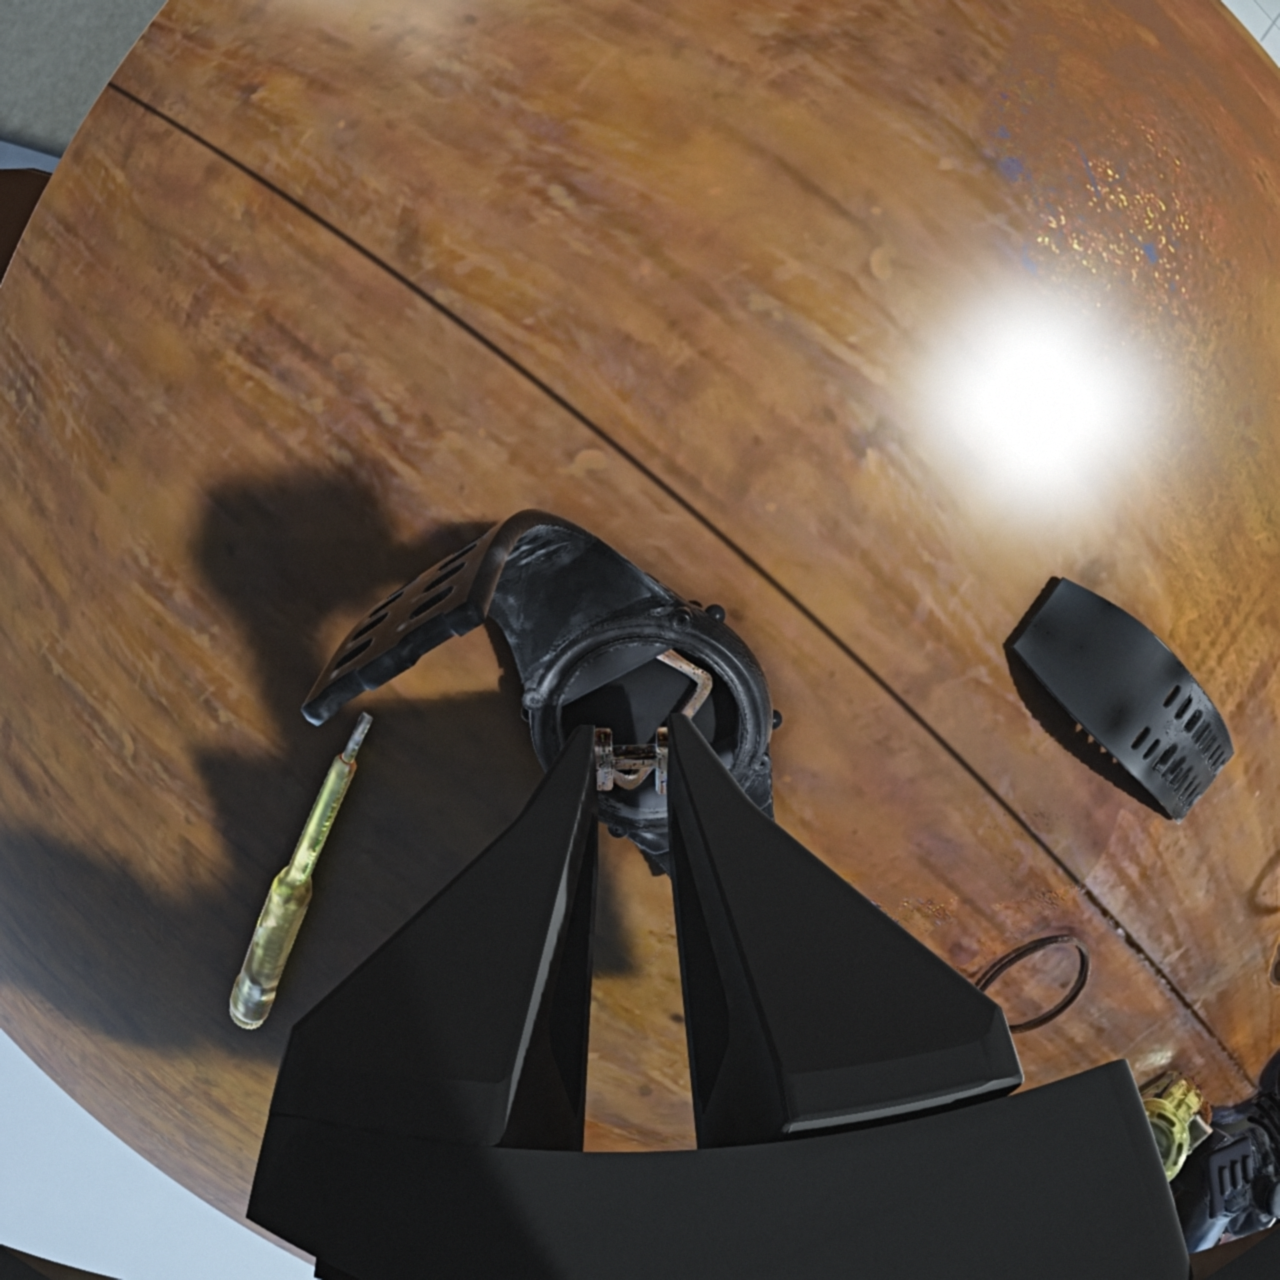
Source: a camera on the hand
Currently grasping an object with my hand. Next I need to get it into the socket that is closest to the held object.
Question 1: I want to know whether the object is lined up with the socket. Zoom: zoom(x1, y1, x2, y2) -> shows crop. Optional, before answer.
zoom(460, 560, 780, 880)
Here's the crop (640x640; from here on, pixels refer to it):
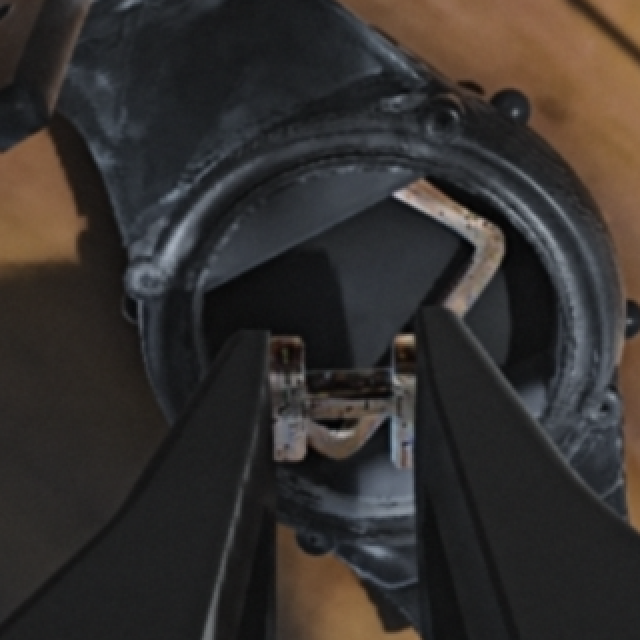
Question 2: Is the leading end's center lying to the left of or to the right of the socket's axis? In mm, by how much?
Left, 1.6 mm
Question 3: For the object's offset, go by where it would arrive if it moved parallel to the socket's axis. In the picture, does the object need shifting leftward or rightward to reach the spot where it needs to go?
It needs shifting rightward.
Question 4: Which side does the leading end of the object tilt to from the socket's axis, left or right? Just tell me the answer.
Left
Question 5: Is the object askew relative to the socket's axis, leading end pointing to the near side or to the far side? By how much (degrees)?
Near side, 18°
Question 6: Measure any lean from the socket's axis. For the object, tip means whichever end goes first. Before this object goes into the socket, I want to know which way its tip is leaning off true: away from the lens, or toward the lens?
Toward the lens
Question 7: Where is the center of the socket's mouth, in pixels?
(374, 348)
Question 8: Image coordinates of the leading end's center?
(348, 389)
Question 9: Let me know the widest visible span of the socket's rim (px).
378 px
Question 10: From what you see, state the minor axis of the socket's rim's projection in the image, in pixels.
341 px
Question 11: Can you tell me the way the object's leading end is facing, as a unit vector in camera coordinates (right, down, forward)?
[-0.01, -0.59, 0.81]
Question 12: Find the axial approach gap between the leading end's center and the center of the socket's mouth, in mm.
9.5 mm
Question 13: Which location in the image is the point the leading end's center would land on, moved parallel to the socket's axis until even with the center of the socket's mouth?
(357, 345)
